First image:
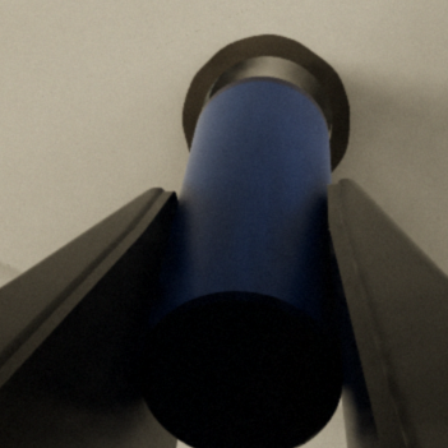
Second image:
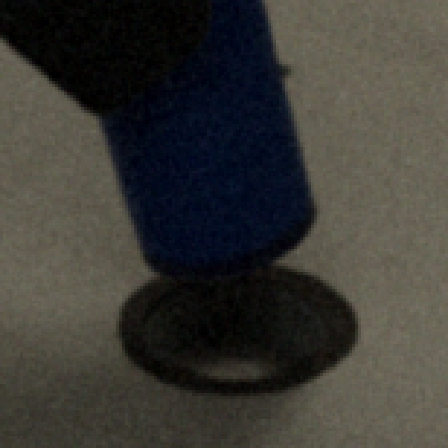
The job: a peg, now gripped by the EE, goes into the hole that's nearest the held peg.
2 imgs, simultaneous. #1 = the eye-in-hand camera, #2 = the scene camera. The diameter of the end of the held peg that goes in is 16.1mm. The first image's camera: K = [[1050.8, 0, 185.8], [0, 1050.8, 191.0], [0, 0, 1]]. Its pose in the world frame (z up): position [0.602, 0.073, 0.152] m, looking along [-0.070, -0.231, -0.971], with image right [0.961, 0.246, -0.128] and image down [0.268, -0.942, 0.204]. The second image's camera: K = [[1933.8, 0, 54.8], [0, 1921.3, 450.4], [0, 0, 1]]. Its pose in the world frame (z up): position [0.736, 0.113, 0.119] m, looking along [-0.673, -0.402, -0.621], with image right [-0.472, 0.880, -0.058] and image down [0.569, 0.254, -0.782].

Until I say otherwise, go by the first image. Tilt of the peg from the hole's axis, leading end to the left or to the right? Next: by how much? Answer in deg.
Left, 1°

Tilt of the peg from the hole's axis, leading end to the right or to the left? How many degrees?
Left, 1°

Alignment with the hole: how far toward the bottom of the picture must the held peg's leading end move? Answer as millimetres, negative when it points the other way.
-0.5

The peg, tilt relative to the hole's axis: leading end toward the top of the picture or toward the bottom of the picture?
Up

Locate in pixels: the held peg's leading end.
(261, 137)

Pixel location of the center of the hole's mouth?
(266, 122)

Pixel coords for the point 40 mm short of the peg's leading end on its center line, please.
(243, 313)

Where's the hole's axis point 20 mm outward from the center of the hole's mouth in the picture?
(256, 147)

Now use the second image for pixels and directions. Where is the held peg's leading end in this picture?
(229, 234)

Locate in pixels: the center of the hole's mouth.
(234, 325)

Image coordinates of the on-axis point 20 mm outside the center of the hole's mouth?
(234, 135)

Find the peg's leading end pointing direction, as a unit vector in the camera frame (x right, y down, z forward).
[0.29, 0.77, 0.57]

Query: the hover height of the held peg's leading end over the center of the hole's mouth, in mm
9.9 mm

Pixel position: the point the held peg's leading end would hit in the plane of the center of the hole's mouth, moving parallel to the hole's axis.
(229, 324)

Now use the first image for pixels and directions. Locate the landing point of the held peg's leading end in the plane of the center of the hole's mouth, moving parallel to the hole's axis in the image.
(266, 125)
